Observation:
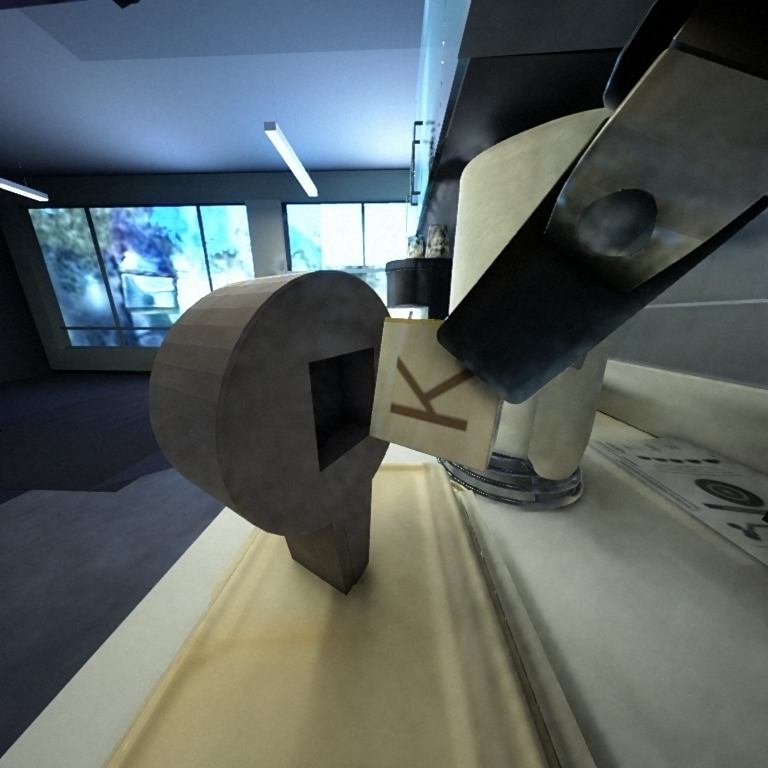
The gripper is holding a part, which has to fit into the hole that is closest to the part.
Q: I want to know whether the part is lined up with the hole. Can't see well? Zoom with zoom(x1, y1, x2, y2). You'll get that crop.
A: zoom(140, 180, 520, 560)
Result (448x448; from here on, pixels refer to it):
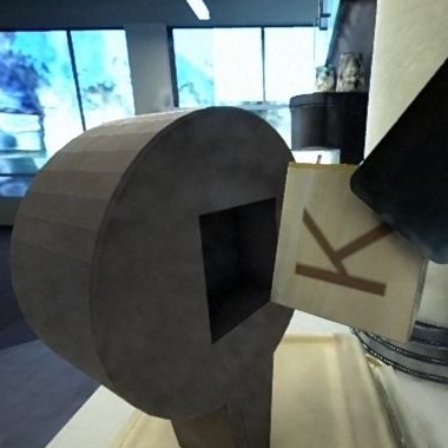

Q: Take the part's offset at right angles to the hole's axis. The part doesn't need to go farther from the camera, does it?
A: No, it doesn't.

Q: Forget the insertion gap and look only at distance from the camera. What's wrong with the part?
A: Too far from the camera.

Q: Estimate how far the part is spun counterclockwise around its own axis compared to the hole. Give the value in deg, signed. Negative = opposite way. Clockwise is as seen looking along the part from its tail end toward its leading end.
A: -13

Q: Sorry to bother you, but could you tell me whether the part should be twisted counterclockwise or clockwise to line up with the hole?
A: Counterclockwise

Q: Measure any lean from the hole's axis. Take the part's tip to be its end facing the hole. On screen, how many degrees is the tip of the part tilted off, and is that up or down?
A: 2°, up

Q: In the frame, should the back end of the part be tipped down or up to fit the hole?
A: up

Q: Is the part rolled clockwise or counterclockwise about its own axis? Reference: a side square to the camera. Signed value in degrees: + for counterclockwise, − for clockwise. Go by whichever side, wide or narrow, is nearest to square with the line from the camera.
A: +5

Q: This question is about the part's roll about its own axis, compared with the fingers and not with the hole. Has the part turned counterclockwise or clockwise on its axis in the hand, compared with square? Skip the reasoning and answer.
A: Clockwise
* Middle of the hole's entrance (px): (246, 263)
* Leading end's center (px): (306, 232)
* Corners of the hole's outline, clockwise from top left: (198, 215), (275, 196), (278, 294), (211, 345)
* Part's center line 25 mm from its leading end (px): (408, 251)
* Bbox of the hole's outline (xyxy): [198, 196, 278, 345]
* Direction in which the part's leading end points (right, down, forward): [-0.87, -0.17, 0.47]
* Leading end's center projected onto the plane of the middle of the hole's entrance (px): (256, 226)
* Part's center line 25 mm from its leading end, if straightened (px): (408, 246)
